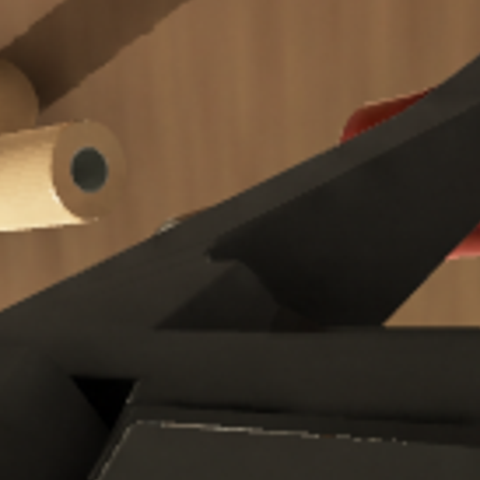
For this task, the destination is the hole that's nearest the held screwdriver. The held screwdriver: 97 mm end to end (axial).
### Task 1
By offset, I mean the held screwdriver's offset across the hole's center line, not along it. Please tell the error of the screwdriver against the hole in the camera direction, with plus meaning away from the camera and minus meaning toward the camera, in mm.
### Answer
+9.0 mm
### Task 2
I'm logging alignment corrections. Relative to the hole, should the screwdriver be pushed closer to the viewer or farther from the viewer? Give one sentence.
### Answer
It should be pushed closer to the viewer.
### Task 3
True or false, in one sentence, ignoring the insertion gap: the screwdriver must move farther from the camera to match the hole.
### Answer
False, it must not move farther from the camera.
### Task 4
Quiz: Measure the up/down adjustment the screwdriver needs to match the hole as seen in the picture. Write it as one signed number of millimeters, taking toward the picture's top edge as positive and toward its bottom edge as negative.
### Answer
+9.6 mm
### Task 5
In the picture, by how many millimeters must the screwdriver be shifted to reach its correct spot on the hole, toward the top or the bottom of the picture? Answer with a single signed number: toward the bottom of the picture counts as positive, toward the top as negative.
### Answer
-9.6 mm
